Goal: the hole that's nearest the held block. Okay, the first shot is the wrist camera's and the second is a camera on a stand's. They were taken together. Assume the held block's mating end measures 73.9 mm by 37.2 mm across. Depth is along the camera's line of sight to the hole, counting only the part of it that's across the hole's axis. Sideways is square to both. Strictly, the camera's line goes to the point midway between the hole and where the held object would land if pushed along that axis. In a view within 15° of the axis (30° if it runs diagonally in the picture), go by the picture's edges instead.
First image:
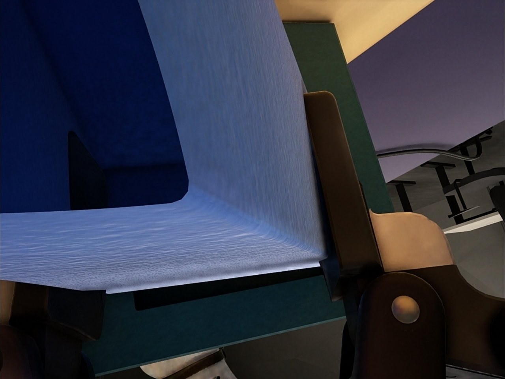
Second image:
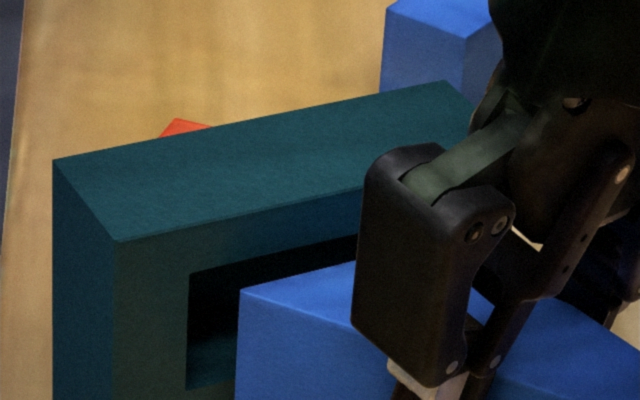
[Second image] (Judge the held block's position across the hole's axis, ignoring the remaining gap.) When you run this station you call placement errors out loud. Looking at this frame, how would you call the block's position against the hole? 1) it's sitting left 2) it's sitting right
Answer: 2
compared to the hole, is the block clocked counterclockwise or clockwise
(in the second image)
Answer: clockwise
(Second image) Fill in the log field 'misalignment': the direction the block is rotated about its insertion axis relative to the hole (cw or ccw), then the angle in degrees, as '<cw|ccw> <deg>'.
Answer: cw 3
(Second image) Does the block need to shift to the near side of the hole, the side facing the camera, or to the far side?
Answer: near
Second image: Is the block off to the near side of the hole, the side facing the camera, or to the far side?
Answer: far
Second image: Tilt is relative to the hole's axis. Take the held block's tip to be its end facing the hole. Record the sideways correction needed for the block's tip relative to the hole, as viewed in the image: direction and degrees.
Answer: Right, 8°
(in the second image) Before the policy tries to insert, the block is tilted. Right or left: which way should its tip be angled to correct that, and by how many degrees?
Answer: Right, 8 degrees
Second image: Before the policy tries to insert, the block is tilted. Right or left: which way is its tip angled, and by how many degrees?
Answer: Left, 8 degrees
